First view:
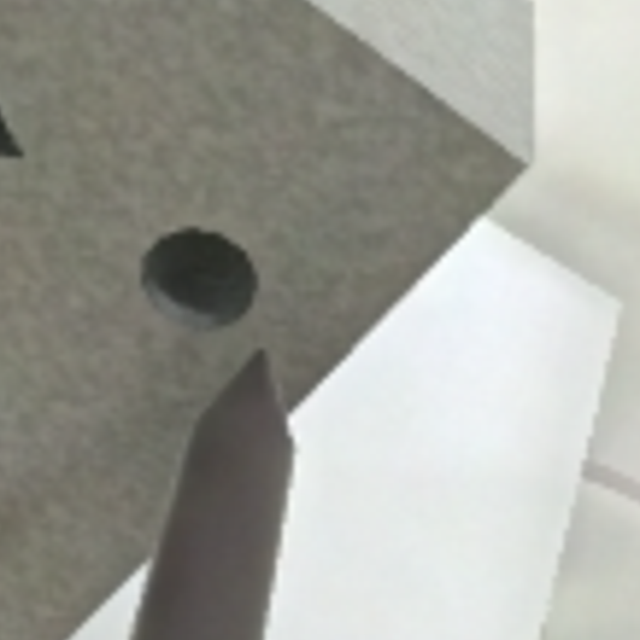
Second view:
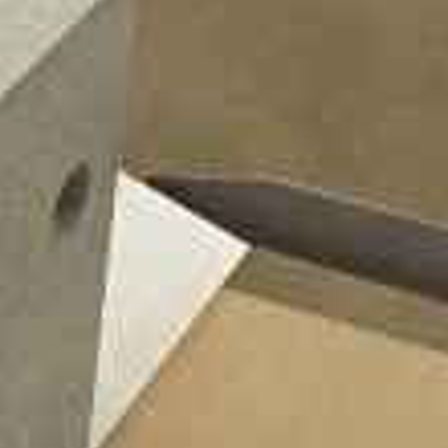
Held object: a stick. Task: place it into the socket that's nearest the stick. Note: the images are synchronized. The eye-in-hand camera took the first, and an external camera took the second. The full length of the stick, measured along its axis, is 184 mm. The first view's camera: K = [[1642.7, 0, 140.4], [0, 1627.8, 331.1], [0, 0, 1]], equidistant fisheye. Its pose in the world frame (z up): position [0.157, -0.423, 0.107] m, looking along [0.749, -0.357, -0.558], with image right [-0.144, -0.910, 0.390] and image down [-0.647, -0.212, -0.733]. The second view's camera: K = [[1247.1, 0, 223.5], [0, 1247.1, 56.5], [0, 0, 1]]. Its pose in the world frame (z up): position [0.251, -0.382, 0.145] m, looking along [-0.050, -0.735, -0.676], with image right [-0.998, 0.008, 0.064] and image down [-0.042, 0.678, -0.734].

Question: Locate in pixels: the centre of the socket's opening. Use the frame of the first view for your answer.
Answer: [198, 280]

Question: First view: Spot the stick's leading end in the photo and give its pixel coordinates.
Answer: [261, 353]

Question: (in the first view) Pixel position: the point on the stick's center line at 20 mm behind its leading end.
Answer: [230, 493]

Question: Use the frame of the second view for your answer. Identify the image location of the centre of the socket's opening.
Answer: [70, 204]

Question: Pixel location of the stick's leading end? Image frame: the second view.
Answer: [144, 179]

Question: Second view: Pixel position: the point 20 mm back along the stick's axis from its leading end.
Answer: [309, 226]

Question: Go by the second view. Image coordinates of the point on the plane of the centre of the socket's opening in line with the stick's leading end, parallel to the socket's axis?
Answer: [97, 163]

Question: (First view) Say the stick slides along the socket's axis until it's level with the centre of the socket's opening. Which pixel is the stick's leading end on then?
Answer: [272, 314]

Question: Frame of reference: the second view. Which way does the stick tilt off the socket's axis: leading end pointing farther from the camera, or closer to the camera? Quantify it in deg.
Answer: 2.1° farther

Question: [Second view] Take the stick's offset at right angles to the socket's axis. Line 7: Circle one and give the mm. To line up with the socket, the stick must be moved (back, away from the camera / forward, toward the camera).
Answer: Forward, toward the camera, 4.1 mm

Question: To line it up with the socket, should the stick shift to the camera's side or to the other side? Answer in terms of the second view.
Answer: the camera's side

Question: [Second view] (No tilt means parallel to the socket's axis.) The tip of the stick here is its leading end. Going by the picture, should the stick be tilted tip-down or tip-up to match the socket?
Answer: tip-up

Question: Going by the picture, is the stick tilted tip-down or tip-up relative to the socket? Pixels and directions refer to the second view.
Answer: tip-down

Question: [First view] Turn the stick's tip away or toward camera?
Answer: toward
